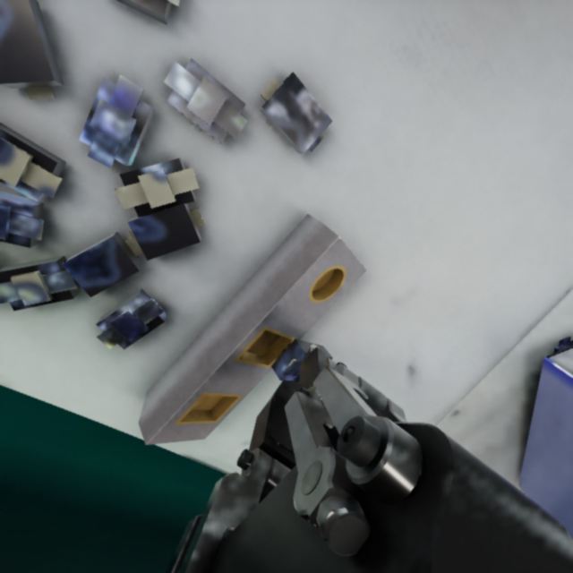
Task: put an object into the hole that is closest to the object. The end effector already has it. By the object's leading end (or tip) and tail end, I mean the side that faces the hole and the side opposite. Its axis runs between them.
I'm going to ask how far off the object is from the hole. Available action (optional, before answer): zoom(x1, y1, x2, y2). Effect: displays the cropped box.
zoom(190, 260, 340, 410)
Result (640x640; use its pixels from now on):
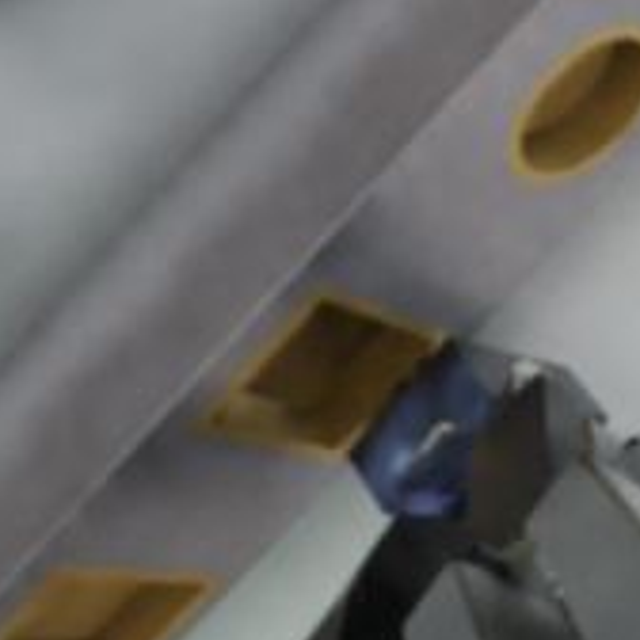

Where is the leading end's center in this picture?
x=462, y=408

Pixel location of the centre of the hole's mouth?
x=330, y=380

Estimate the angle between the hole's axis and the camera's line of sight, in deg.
61

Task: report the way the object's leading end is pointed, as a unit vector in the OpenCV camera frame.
[-0.50, -0.60, 0.63]

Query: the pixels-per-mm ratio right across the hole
8.3

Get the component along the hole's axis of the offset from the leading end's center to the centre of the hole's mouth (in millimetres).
11.6

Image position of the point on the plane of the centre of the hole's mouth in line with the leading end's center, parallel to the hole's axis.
x=410, y=341

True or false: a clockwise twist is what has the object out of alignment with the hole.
False

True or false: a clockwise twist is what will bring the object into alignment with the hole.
True

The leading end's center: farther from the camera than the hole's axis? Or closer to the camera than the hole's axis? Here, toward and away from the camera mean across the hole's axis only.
farther

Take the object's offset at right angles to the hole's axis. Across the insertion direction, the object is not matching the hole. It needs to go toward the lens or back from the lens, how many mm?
Toward the lens, 4.8 mm.

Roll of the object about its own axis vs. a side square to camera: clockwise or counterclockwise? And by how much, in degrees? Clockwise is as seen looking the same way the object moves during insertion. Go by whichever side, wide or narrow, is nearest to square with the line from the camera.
24 degrees counterclockwise

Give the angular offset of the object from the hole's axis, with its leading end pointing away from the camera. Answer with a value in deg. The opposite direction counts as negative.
3

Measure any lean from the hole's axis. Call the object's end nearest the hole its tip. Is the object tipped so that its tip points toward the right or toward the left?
Its tip points toward the right.

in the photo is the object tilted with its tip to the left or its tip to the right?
right

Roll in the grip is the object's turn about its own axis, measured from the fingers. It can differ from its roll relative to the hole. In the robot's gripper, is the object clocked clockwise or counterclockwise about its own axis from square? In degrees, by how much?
0 degrees

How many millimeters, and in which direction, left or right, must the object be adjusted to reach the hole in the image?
10.7 mm, left

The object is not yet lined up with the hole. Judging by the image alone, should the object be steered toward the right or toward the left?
Toward the left
